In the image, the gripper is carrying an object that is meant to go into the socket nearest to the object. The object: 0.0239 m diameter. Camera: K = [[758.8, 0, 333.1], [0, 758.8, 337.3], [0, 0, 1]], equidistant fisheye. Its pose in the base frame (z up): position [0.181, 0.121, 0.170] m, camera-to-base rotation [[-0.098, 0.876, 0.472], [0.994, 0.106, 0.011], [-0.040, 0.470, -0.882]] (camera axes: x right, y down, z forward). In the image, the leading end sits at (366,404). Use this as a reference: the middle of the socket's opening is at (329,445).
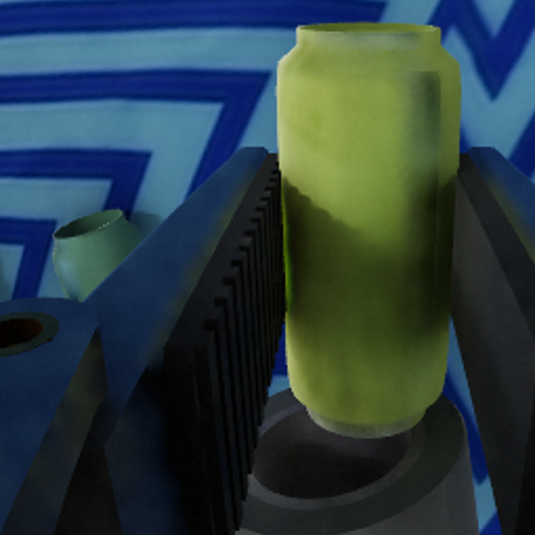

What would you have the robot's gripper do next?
Swing the object's back end 11° left, pivoting on its leading end. Move the object 7 mm left and 5 mm closer to the camera. Then push it straight in.
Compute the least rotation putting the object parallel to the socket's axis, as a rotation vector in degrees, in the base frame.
[0, 0, 11]
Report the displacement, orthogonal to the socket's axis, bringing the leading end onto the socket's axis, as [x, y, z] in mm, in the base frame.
[1.8, -5.8, 5.6]
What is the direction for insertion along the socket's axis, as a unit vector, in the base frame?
[0.96, 0.30, 0.00]
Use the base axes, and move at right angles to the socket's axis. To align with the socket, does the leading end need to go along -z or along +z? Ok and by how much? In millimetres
+z, 6 mm
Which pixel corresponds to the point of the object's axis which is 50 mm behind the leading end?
(368,72)
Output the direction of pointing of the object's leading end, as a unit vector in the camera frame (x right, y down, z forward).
[0.01, 0.89, 0.47]
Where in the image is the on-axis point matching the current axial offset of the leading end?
(326,430)
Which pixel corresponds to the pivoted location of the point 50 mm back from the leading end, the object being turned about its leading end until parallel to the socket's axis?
(295,80)
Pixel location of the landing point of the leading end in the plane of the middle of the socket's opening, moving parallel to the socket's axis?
(369,418)
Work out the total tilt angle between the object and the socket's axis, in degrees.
11°
